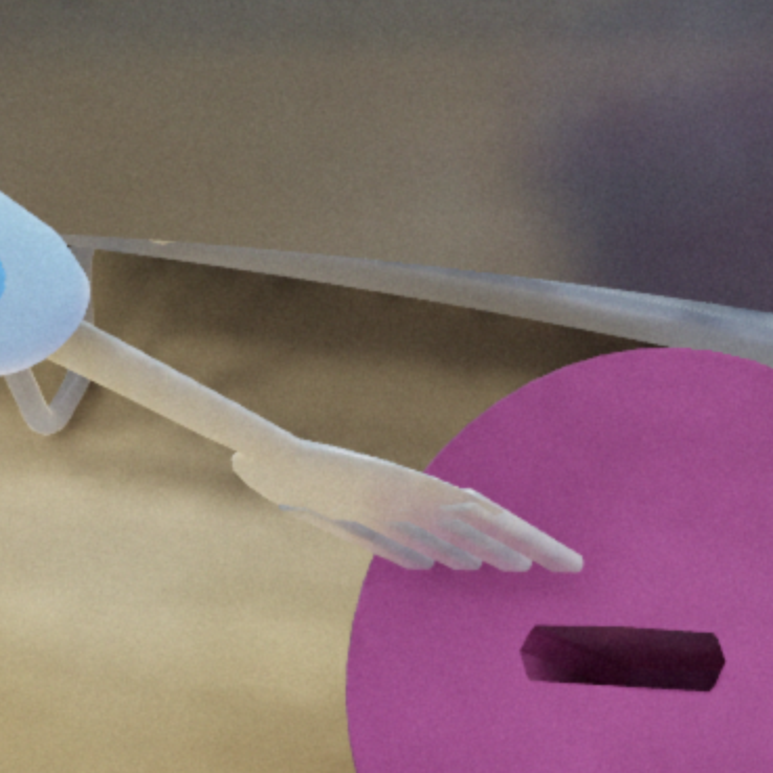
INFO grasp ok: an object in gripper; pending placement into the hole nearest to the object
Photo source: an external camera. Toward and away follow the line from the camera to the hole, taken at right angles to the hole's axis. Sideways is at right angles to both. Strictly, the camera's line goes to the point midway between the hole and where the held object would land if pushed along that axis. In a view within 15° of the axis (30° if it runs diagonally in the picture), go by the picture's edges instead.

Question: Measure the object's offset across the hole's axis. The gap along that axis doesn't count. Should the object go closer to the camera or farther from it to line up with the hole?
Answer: Closer
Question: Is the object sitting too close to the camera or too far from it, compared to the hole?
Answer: Too far
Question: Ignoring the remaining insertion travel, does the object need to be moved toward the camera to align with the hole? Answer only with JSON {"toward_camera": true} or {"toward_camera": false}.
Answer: {"toward_camera": true}
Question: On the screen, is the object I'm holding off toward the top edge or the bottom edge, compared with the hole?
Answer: top
